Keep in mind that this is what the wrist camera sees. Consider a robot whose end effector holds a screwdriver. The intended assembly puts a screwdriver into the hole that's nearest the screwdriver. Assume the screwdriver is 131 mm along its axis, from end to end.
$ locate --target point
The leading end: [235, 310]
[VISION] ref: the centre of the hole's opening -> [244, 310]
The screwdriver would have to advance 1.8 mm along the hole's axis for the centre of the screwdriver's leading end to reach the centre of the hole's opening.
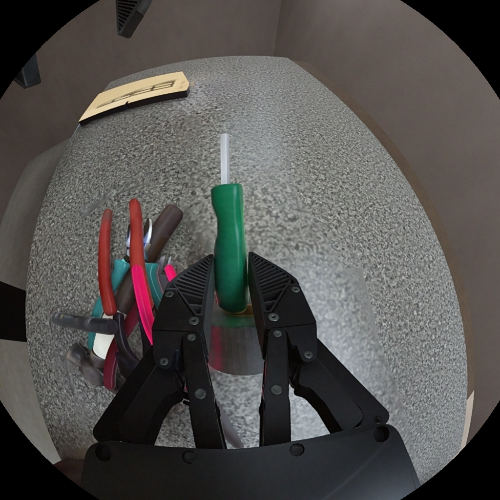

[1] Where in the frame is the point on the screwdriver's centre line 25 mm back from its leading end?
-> [233, 281]

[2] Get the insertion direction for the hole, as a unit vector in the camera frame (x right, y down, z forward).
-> [0.06, 1.00, 0.02]

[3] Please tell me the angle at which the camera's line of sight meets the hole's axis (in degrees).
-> 71.8°

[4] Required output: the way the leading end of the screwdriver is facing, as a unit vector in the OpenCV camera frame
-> [0.04, 0.97, 0.25]

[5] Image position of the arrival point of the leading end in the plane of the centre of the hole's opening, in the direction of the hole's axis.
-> [235, 312]

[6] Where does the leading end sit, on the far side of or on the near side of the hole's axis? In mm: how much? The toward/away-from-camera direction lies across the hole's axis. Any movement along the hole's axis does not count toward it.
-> Unclear from this view: probably between 8.0 mm to the near side and 4.0 mm to the far side. I'd look again from closer, or from another side.

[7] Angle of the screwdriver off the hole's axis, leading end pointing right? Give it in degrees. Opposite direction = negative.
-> -0.1

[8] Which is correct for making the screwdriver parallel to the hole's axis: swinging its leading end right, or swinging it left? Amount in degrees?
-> Right, 0.1°

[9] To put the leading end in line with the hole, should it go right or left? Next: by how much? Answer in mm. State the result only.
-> Right, 7.1 mm

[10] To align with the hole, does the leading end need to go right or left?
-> Right

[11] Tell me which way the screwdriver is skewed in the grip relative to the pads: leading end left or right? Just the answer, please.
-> Right

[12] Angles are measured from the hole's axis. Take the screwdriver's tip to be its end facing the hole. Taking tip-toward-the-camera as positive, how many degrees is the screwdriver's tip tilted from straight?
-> -13.2 degrees

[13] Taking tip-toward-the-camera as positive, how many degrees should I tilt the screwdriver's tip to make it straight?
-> 13.2 degrees
